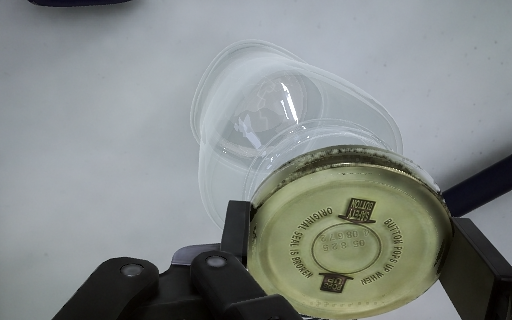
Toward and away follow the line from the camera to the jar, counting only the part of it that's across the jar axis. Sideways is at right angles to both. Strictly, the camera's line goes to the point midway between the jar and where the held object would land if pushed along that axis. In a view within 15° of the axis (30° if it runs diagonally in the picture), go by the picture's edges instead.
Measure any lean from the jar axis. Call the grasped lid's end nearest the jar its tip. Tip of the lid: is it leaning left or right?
Right.

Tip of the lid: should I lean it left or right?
Left.

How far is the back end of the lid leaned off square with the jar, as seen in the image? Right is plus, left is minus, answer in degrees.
-17°

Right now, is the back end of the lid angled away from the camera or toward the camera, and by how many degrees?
Away from the camera, 5 degrees

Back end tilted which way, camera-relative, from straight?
Away from the camera.

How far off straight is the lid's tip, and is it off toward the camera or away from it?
5°, toward the camera
